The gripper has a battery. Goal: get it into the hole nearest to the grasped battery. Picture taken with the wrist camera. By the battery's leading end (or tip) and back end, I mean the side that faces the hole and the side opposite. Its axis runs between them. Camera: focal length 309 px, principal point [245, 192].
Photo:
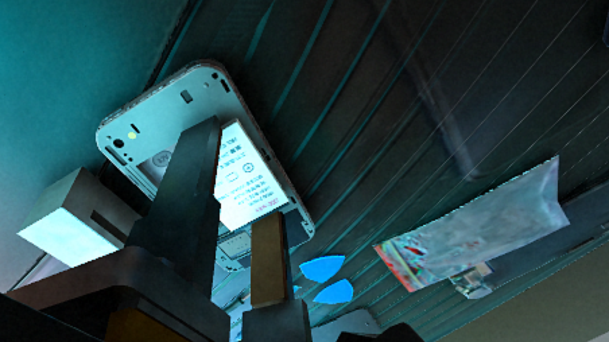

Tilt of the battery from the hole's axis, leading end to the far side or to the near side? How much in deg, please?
0°

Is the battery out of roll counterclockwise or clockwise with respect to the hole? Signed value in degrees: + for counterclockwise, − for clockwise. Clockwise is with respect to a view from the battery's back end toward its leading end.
-1

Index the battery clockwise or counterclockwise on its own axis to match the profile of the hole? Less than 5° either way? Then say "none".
none

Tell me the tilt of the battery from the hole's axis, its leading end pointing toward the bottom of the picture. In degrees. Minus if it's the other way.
+1

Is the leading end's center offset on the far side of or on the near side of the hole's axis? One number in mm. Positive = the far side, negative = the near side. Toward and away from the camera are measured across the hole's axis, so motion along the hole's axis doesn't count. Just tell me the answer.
+5.8

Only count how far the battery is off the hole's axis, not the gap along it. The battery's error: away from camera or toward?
Away from the camera.

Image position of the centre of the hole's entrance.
[134, 246]

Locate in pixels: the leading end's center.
[203, 199]

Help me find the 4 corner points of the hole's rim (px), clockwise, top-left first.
[93, 209], [169, 269], [169, 278], [90, 218]

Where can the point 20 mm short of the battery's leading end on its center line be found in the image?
[240, 178]

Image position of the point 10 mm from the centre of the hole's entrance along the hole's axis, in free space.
[151, 238]

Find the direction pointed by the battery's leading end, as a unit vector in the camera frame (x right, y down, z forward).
[-0.86, 0.47, 0.21]

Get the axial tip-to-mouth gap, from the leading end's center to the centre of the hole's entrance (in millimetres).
39.2

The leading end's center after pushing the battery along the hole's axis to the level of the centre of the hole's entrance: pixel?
[136, 234]

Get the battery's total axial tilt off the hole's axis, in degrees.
2
